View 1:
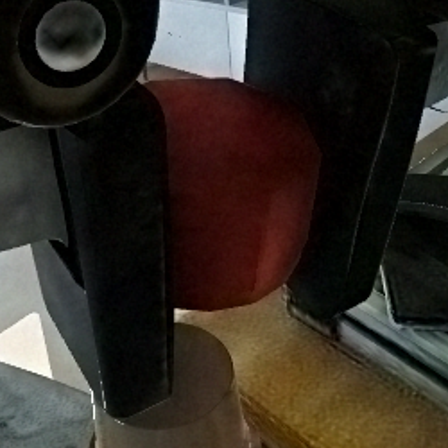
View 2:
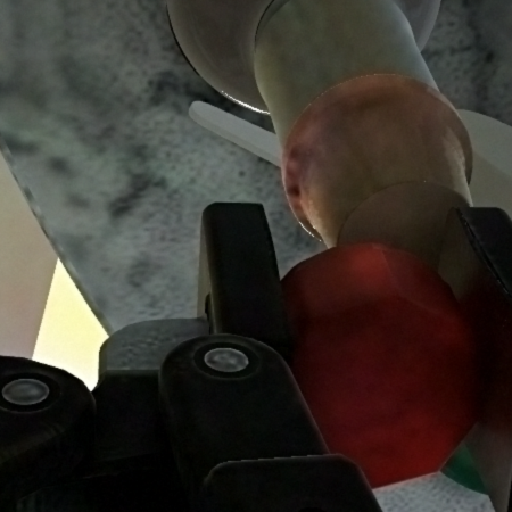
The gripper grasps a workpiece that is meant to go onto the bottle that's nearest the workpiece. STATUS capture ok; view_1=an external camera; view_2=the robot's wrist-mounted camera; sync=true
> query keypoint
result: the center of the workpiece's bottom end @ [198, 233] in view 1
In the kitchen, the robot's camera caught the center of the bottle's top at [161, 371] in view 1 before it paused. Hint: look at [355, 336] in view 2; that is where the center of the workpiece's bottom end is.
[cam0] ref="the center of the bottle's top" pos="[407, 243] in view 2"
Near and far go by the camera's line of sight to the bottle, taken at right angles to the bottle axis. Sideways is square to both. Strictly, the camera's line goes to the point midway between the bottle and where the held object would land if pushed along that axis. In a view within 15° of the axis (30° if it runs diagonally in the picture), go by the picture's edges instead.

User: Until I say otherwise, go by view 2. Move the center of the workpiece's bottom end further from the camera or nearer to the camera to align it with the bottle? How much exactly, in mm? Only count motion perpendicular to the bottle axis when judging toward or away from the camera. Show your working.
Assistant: View 2: leading end at [355, 336], bottle at [407, 243]
View 1: leading end at [198, 233], bottle at [161, 371]
Let g be the gap along the axis, d the offset away from view 2's camera, and s the offset to the right in view 2
s ≈ -9.6 mm
In view 2 it looks 8.1 mm out along the axis: 0.57 g + 0.82 d + 0.04 s = 8.1
In view 1 it looks 6.7 mm across the axis (right is positive): -0.72 d - 0.7 s = 6.7
Solving: g = 14.8 mm, d = 0.0 mm
=> 0.0 mm

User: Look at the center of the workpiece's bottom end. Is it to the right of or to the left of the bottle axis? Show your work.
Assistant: Leading end at [355, 336], bottle at [407, 243]
Gap along the axis ≈ 15.0 mm
Pushed straight on, it lands at [334, 268]
Its miss has a component of 76.7 px to the left
Scale that way ≈ 7.96 px/mm
Offset = 76.7 / 7.96 = 9.6 mm
=> left

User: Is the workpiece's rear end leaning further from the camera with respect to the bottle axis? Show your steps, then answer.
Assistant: If it were straight, the workpiece would be seen about 37° from end-on
It's seen about 30° from end-on
Its rear end leans 37 - 30 = 7° nearer to the camera, so its leading end points further from the camera
=> no
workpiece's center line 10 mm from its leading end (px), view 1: [200, 163]
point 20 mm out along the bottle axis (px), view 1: [142, 242]
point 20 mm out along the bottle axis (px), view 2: [443, 334]
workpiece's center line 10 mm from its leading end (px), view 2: [369, 379]
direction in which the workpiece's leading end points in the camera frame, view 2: [-0.01, -0.46, 0.89]
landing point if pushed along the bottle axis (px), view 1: [205, 325]
